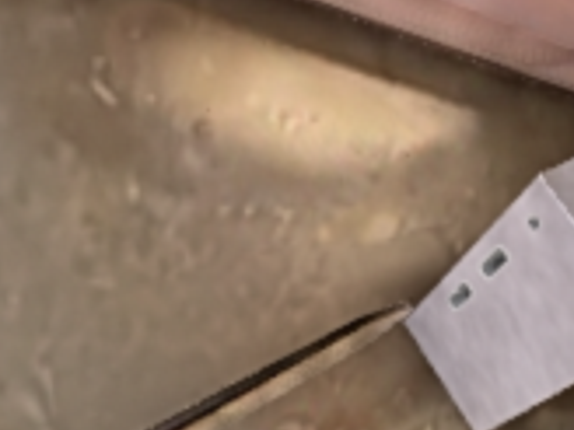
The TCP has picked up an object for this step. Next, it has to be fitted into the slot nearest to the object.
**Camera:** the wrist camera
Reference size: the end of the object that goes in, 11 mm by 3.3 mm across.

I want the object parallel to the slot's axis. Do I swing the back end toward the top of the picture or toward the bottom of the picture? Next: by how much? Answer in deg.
up, 1°

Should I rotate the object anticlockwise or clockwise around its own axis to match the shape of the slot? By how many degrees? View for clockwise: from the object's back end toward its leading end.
Hard to tell from this view: somewhere between 36° clockwise and 4° clockwise. A closer look or another angle would help.

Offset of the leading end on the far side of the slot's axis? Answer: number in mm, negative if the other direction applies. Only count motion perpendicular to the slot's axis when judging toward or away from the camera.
-0.1

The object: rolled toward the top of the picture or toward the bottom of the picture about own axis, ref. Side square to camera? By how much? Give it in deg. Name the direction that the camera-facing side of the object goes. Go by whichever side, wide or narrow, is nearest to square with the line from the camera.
Unclear from this view: somewhere between 35° up and 3° up. A closer look or another angle would help.
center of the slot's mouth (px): (493, 262)
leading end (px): (410, 305)
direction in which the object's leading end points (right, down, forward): [0.84, -0.42, 0.34]
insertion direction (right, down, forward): [0.85, -0.40, 0.35]
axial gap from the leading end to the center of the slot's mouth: 25.8 mm
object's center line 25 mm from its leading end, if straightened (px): (321, 350)
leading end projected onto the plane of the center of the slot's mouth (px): (493, 263)
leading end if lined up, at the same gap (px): (410, 305)
